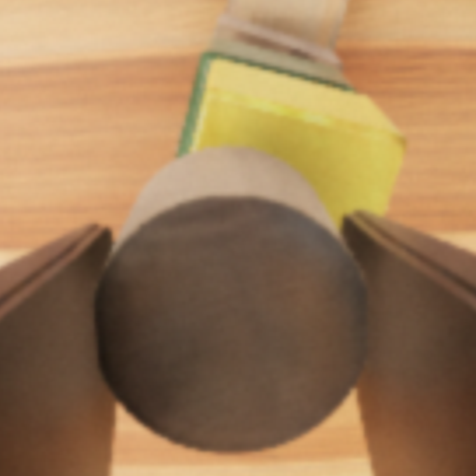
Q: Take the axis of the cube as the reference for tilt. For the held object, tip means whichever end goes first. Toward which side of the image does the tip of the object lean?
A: Left
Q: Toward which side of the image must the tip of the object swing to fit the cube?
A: Right
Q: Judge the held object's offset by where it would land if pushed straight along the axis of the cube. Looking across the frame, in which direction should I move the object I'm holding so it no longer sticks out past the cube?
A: To the right.
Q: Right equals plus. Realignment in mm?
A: 7.7 mm
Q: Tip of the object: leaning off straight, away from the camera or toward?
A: Away
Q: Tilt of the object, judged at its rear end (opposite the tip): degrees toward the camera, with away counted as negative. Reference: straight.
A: 6°
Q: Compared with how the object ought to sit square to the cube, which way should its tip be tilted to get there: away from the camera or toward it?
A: Toward it
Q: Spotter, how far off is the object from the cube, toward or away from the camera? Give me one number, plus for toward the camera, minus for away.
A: -3.6 mm
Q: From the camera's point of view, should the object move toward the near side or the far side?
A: Toward the near side.
